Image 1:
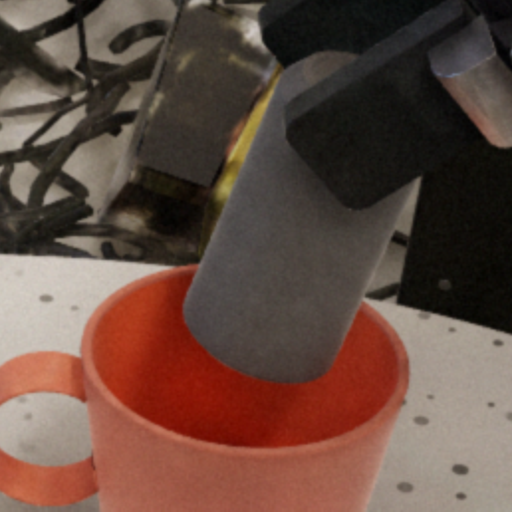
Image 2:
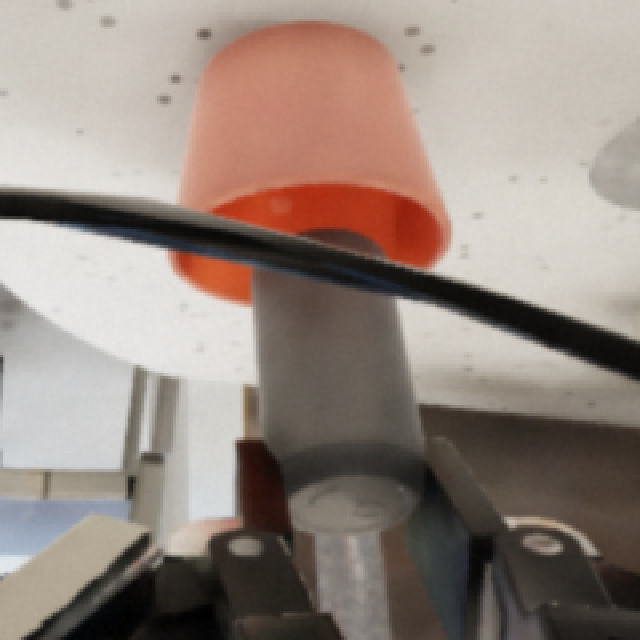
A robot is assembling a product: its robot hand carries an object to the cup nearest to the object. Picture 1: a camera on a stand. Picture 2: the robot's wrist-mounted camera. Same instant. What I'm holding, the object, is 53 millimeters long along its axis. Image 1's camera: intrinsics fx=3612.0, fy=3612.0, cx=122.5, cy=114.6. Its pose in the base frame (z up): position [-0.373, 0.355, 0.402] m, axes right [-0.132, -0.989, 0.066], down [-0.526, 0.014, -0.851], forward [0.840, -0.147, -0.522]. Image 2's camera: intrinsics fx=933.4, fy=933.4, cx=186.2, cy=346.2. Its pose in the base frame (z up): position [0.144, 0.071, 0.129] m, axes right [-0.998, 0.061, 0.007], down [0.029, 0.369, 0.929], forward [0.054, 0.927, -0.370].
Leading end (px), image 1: (254, 340)
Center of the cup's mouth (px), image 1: (245, 353)
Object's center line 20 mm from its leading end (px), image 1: (295, 248)
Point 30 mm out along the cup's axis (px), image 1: (260, 208)
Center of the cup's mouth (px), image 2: (307, 254)
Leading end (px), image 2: (319, 270)
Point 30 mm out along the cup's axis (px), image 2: (316, 393)
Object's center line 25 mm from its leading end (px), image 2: (332, 370)
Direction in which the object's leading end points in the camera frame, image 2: [-0.01, -0.80, 0.60]
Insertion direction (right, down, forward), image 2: [-0.01, -0.93, 0.37]
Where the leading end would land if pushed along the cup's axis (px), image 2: (318, 251)
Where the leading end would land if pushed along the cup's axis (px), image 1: (252, 360)

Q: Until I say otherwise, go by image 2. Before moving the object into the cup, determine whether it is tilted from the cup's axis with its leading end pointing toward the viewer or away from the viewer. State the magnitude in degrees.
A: 15° away

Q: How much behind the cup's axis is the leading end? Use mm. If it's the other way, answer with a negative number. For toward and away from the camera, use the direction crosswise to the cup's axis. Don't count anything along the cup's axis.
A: -1

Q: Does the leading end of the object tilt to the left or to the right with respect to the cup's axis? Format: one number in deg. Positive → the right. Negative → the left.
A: -3

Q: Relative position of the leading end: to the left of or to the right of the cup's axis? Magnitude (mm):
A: 2 mm right

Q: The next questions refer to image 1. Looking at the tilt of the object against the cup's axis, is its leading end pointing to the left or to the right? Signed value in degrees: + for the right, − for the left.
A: -15

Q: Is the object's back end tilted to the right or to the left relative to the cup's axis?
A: Right
